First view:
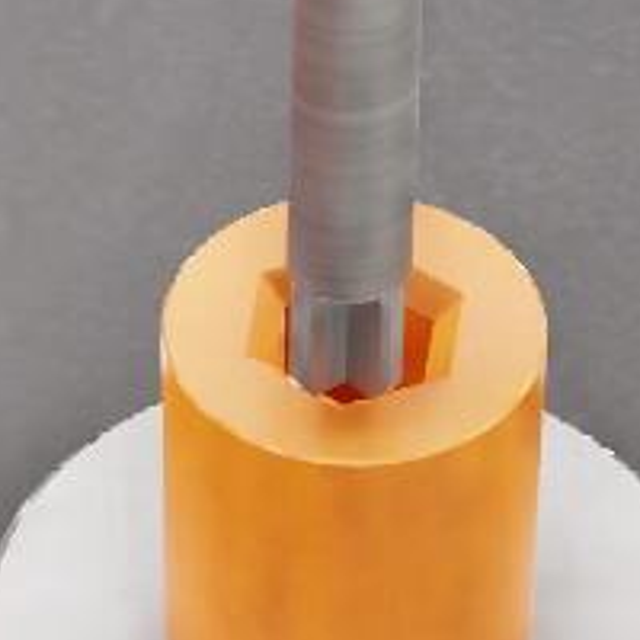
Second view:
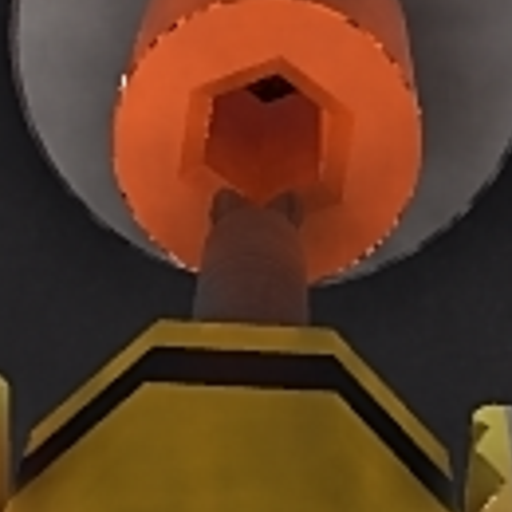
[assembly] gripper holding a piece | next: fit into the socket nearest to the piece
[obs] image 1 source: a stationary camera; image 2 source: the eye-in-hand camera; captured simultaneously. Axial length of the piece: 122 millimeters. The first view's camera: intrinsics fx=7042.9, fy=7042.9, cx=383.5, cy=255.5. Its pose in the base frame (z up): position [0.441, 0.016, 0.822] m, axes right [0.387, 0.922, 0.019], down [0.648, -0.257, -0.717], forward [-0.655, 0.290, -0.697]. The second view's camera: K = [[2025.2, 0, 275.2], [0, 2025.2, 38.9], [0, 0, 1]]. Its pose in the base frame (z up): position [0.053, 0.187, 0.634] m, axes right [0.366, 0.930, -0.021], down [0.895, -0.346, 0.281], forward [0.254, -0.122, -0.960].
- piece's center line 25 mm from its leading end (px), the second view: (250, 311)
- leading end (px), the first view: (345, 372)
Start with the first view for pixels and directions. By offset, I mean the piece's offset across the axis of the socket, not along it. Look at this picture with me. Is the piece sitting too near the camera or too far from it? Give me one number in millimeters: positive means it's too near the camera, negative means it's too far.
+7.0 mm
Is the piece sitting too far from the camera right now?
No
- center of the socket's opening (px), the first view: (354, 324)
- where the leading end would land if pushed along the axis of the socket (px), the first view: (345, 392)
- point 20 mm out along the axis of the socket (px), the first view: (359, 123)
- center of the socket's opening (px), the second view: (266, 146)
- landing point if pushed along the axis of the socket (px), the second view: (257, 218)
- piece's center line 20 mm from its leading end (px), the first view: (352, 149)
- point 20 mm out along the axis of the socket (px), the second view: (260, 228)
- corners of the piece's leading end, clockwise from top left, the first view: (294, 338), (399, 341), (396, 407), (291, 403)
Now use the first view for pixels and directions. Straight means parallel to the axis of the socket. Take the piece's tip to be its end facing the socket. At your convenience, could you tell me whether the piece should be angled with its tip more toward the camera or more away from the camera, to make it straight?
Away
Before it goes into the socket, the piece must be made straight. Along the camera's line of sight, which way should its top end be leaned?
Toward the camera
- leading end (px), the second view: (257, 226)
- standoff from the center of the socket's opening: 2.0 mm
